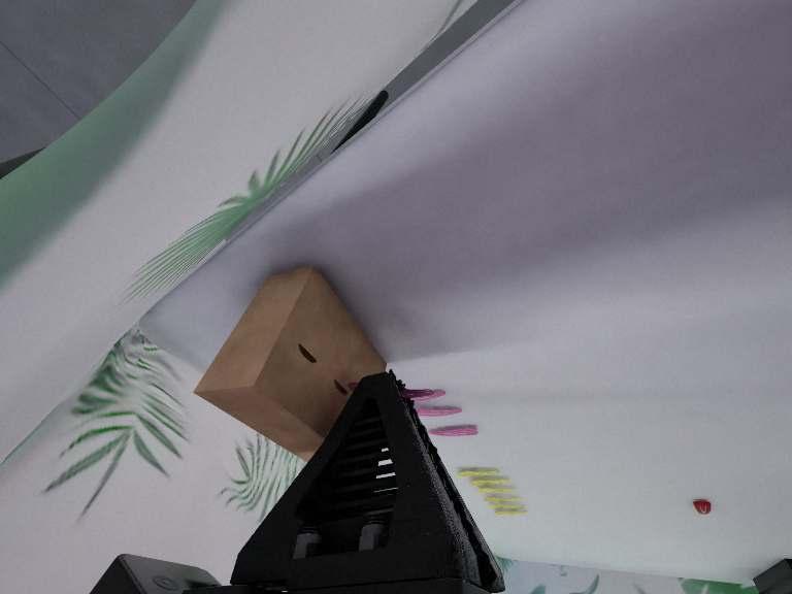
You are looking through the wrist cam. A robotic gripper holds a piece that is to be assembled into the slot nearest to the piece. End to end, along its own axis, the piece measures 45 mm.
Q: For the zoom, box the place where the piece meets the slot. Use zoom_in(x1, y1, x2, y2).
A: zoom_in(320, 330, 450, 460)
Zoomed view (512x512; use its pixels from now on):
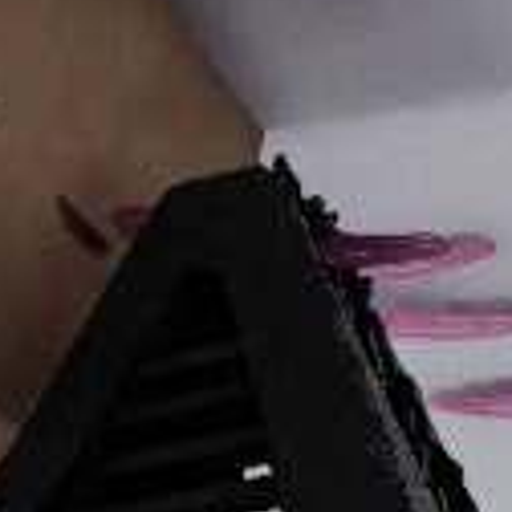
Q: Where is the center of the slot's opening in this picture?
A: (83, 230)
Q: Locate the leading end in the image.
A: (117, 230)
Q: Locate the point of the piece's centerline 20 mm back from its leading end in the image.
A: (252, 241)
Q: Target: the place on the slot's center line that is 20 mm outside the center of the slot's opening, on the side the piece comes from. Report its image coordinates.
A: (222, 218)
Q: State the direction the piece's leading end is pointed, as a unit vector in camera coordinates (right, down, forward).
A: [-0.88, 0.08, 0.47]
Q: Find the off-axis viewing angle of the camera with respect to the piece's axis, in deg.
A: 53.8
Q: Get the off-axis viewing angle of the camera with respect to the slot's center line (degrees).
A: 56.5
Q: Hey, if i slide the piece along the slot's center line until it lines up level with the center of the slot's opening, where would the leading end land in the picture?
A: (91, 232)
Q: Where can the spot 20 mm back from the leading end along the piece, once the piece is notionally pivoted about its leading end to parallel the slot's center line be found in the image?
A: (258, 218)
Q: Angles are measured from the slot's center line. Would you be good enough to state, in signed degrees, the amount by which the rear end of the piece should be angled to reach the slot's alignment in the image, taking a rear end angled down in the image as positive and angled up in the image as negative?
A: -7.3°
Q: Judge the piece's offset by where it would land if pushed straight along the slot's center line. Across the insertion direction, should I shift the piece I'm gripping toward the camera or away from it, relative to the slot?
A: I should shift it toward the camera.
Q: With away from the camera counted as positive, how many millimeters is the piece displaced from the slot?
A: 1.9 mm
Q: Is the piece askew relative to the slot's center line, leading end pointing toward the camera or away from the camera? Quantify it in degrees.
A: 4.5° away
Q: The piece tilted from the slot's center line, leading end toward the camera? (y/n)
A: no
